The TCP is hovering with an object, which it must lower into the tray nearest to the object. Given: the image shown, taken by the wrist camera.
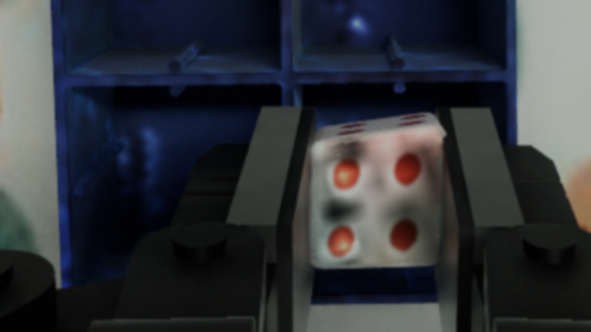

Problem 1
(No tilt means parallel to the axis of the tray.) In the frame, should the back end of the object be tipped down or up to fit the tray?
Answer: down
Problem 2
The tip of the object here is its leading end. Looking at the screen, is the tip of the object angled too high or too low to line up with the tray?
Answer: Too low
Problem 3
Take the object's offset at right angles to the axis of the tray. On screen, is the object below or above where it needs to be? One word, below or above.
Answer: above
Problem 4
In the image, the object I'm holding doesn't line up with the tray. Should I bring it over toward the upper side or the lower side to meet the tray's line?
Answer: lower
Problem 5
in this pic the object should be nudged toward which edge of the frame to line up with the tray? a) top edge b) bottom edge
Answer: b
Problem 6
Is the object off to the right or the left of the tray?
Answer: It's off to the left.
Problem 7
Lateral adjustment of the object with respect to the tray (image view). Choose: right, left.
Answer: Right
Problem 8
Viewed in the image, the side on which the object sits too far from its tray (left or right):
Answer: Left
